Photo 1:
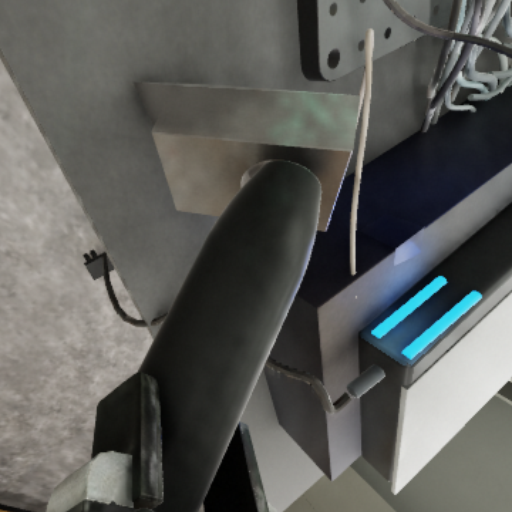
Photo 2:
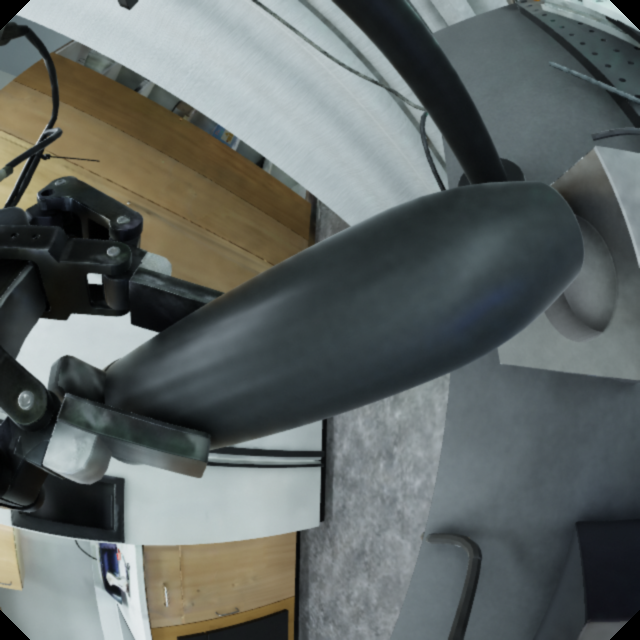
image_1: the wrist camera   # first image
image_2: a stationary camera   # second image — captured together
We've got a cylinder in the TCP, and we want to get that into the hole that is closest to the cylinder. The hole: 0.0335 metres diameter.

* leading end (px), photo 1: (291, 179)
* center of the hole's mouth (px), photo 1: (279, 189)
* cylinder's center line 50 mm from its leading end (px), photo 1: (237, 292)
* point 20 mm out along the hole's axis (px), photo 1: (270, 227)
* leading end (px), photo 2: (554, 229)
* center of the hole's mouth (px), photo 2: (569, 278)
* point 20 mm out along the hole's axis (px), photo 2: (512, 291)
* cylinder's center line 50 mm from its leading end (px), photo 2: (373, 311)
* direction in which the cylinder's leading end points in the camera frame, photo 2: [0.88, -0.39, -0.28]
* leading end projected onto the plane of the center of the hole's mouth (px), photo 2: (566, 227)
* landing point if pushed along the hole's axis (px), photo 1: (293, 170)
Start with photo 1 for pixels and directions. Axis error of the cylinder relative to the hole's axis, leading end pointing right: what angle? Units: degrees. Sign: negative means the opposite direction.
12
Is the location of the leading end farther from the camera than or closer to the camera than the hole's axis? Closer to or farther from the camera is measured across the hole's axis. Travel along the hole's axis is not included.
closer
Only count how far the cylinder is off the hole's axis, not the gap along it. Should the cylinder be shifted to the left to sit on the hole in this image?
Yes
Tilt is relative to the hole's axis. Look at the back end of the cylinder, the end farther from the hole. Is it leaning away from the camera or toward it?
Away
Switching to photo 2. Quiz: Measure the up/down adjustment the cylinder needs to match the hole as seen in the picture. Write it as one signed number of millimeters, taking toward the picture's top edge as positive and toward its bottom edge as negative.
-13 mm
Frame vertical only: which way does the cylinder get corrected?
Toward the bottom
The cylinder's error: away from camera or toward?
Toward the camera.
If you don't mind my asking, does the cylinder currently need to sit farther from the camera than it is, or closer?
farther
